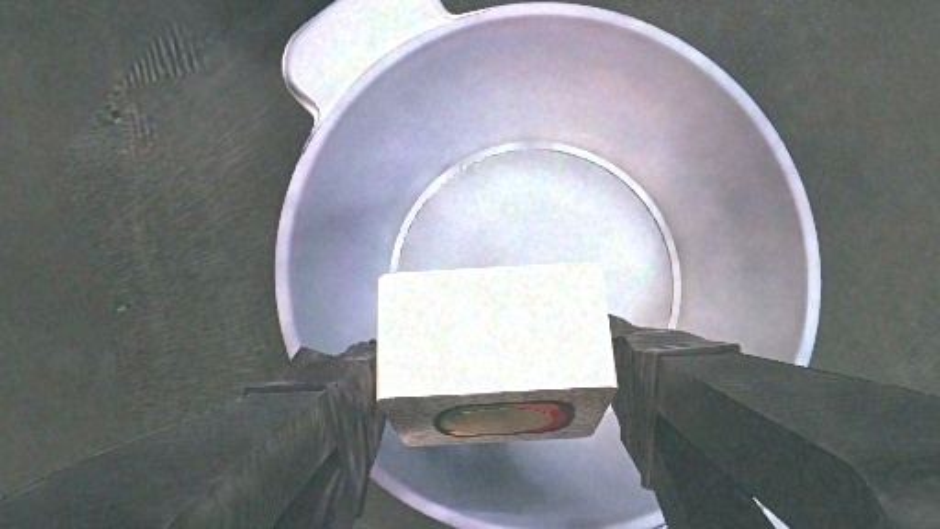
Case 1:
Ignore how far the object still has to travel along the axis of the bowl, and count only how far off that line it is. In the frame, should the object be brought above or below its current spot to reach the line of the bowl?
Above

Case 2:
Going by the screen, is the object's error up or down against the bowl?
The error is down on the screen.

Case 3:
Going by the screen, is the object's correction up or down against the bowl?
The correction is up on the screen.

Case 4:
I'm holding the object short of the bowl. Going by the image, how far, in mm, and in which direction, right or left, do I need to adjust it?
11.4 mm, right

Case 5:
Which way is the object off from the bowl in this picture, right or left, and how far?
Left, 11.4 mm

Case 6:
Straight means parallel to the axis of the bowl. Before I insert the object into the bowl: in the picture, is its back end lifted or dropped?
Lifted

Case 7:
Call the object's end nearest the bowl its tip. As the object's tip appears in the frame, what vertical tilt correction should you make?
Tip tilted up

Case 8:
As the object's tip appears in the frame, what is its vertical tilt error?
Tip tilted down
